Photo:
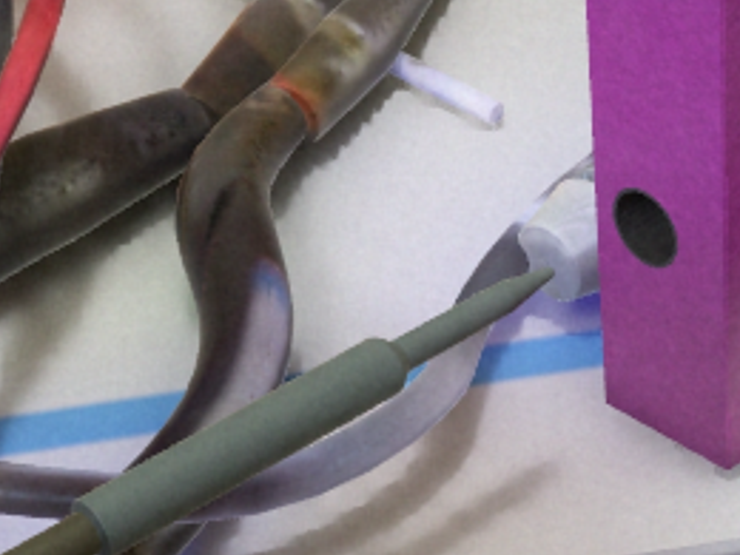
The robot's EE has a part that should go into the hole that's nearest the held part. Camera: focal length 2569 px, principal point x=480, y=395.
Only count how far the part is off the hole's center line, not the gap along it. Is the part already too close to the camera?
No
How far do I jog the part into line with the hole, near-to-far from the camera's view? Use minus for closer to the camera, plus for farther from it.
-4.3 mm
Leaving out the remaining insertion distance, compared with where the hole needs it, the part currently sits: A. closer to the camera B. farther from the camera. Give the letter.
B
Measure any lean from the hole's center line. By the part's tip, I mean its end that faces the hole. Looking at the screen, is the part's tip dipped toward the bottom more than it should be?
Yes
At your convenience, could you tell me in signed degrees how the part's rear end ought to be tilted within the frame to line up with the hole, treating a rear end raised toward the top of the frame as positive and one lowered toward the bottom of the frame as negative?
-2°
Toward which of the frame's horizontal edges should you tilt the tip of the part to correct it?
Toward the top edge
